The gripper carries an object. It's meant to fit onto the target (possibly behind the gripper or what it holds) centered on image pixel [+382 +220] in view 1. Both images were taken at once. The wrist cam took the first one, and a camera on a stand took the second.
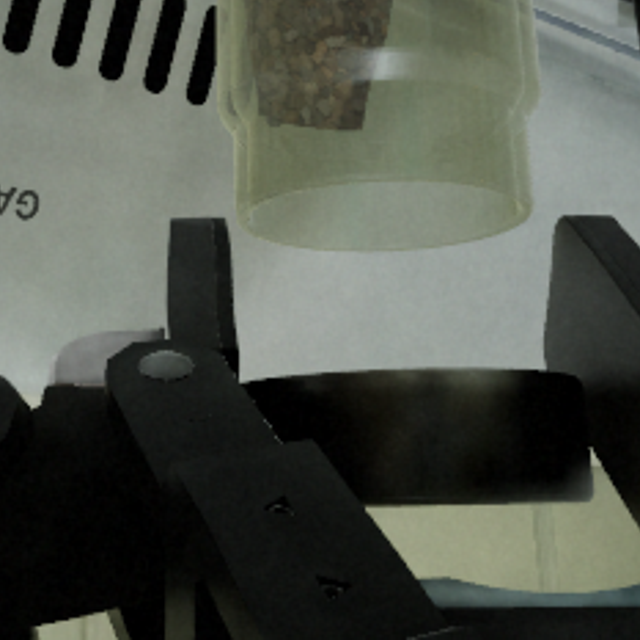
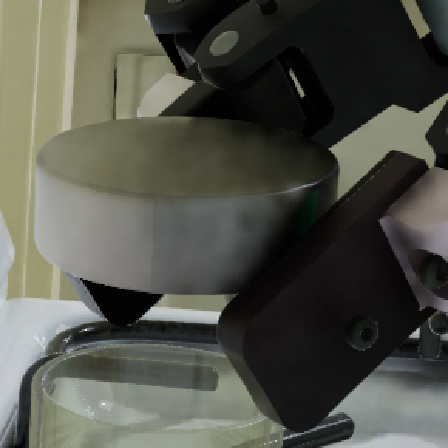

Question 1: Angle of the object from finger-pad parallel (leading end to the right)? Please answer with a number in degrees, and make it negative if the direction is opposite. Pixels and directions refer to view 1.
-1
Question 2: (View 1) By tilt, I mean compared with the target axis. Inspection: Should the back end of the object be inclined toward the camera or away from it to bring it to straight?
The back end should be inclined 2° toward the camera.
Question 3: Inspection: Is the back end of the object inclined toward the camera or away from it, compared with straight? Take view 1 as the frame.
The back end is inclined 2° away from the camera.
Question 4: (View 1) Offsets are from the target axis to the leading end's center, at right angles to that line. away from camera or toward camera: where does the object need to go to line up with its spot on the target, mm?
away from camera, 3.1 mm
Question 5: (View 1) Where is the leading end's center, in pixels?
(395, 385)
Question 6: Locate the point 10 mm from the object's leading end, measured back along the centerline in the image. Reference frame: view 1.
(401, 470)
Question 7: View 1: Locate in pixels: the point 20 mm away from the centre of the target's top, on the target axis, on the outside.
(390, 377)
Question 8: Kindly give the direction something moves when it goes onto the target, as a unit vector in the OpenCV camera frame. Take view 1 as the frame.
[0.01, -0.95, 0.32]
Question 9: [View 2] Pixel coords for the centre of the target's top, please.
(158, 384)
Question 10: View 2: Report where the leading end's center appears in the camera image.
(182, 245)
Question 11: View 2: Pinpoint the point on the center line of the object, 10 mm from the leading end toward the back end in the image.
(185, 180)
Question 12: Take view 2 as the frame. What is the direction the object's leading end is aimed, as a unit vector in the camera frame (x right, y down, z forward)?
[0.00, 0.93, 0.36]
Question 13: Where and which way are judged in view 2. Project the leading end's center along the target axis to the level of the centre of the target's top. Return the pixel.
(175, 381)
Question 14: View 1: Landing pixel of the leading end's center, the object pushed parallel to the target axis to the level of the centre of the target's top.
(386, 214)
